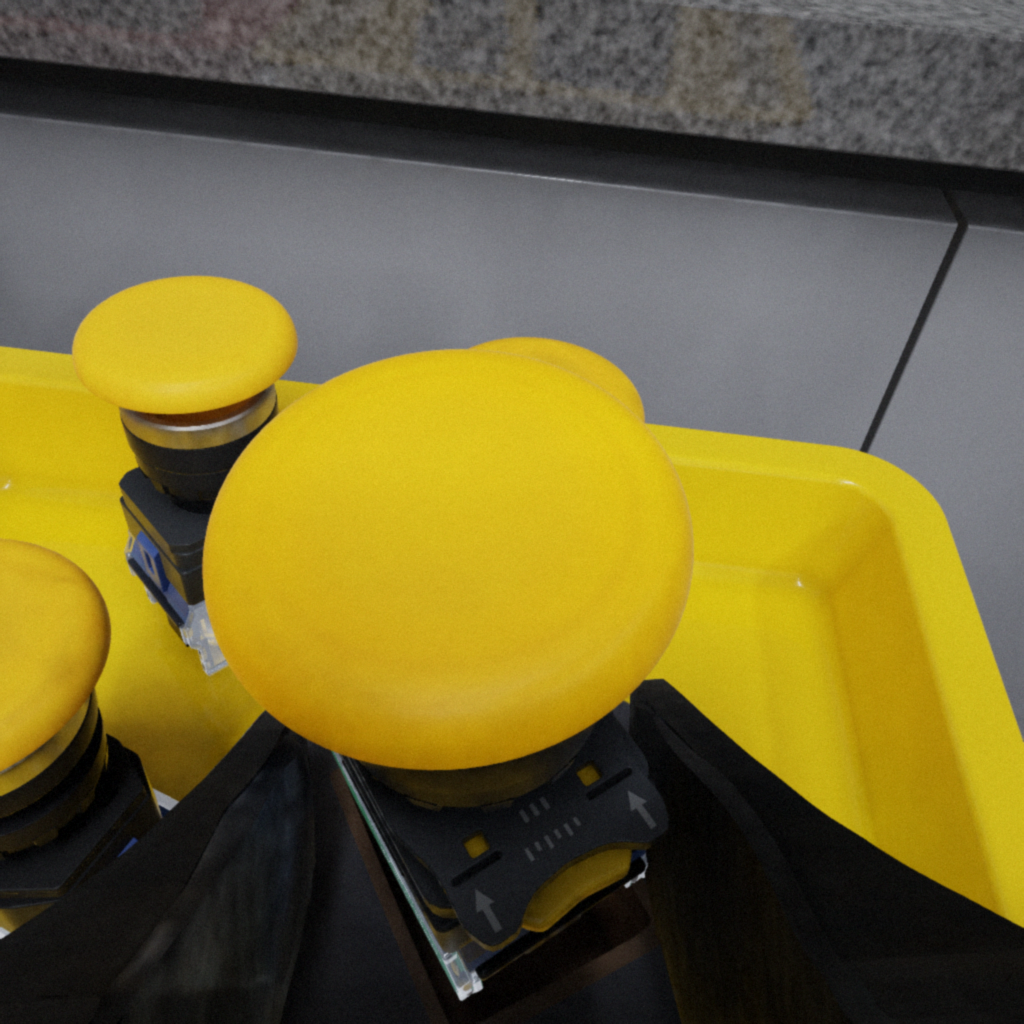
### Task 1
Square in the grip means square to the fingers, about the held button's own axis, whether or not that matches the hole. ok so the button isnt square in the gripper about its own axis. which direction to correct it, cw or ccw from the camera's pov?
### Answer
cw

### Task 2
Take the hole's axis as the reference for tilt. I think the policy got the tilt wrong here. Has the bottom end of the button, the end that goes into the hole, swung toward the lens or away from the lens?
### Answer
away

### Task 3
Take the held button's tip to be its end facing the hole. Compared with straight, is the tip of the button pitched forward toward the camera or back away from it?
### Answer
The tip is pitched back away from the camera.

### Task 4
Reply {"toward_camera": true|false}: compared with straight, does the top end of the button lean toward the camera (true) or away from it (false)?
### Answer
{"toward_camera": true}

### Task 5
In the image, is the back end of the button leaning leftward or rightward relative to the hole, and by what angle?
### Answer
Leftward, 5°

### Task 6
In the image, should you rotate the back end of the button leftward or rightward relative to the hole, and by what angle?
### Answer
Rightward, 5°

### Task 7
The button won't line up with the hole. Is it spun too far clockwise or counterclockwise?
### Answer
It's spun 4° too far counterclockwise.
